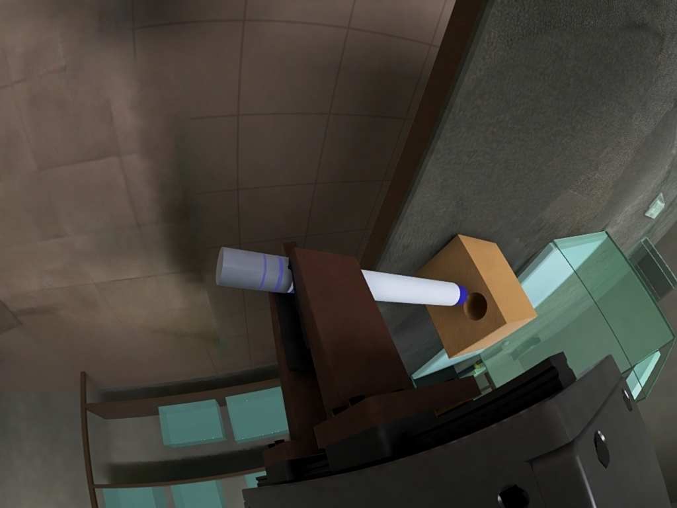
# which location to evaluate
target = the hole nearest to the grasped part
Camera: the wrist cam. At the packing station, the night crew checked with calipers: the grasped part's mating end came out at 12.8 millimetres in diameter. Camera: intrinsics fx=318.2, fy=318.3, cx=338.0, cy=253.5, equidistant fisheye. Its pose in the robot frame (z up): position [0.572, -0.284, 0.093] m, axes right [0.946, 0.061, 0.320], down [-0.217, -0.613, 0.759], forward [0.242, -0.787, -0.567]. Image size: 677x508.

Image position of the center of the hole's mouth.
(475, 306)

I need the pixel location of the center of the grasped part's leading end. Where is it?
(459, 295)

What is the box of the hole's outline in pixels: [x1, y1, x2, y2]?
[463, 292, 487, 320]

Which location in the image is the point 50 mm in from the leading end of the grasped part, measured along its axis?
(394, 287)

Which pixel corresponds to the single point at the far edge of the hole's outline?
(463, 306)

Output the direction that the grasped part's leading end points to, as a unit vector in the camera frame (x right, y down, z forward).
[0.86, 0.15, 0.50]

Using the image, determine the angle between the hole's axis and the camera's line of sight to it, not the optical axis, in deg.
30.4°

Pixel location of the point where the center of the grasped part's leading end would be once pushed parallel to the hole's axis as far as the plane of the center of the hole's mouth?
(467, 294)

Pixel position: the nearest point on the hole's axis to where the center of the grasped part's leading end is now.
(468, 307)

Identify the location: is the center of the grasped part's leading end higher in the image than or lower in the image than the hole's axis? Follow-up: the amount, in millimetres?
higher, 7 mm

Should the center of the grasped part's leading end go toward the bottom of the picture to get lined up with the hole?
yes

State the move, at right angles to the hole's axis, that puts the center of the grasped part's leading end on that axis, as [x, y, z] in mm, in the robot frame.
[0.4, 0.8, 8.8]

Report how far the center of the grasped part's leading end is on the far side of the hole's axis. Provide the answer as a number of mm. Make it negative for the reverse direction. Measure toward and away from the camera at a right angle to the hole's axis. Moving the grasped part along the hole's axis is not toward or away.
5

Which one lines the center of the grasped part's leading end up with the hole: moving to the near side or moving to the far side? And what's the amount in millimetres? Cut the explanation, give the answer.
near side, 5 mm

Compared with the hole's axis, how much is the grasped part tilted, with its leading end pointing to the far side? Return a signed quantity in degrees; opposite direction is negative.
-4.1

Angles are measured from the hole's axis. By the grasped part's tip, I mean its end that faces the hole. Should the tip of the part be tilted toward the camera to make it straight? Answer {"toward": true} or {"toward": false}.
{"toward": false}

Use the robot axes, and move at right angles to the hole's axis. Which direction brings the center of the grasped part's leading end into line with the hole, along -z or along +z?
+z

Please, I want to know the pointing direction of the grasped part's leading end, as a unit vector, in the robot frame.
[0.90, -0.43, 0.11]

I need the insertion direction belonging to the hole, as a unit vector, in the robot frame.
[0.89, -0.45, 0.00]
